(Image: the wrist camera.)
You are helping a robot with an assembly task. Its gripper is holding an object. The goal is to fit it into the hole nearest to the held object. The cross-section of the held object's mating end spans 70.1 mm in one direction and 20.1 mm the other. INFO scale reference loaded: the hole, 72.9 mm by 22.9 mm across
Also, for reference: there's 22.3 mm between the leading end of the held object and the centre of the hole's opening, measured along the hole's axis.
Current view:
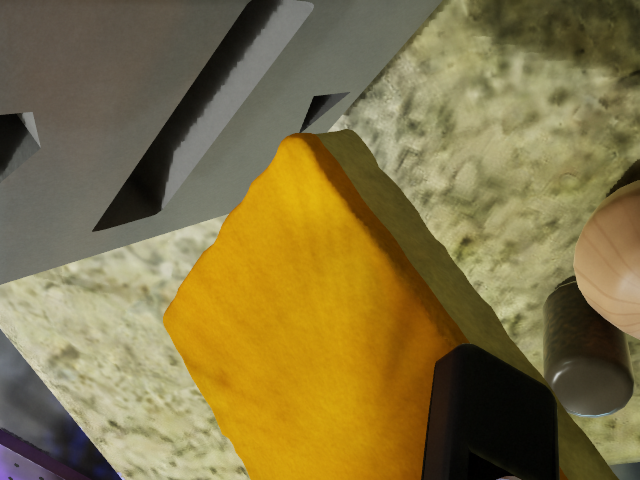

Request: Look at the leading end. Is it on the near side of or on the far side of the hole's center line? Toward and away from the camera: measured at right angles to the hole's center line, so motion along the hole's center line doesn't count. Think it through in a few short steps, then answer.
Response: Leading end at (243, 225), hole at (196, 125)
Gap along the axis ≈ 22.3 mm
Pushed straight in, it lands at (188, 152)
Its miss has a component of 16.6 px to the far side
Scale that way ≈ 1.75 px/mm
Offset = 16.6 / 1.75 = 9.5 mm
Answer: Far side

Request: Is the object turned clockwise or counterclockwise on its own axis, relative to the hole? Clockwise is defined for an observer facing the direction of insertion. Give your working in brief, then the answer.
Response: Across its leading end, its midline runs from (185, 302) to (317, 125)
Matched to the hole, that would run from (177, 304) to (325, 125)
So it's rolled about 5° counterclockwise
Answer: Counterclockwise

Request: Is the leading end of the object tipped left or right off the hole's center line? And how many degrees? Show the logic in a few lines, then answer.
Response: Leading end at (243, 225)
50 mm back along its center line: (364, 410)
If it were straight, that would be at (377, 401)
The difference has a component of 14.1 px left
At about 4.68 px/mm, that's 14.1 / 4.68 = 3.0 mm
Its back end leans asin(3.0 / 50) = 3° that way, so its leading end points right
Answer: Right, 3°

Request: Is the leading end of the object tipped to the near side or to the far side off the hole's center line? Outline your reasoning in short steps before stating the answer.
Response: If it were straight, the object would be seen about 75° from end-on
It's seen about 68° from end-on
Its back end leans 75 - 68 = 7° to the near side, so its leading end points to the far side
Answer: Far side

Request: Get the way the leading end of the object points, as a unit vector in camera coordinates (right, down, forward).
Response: [-0.55, -0.78, 0.30]
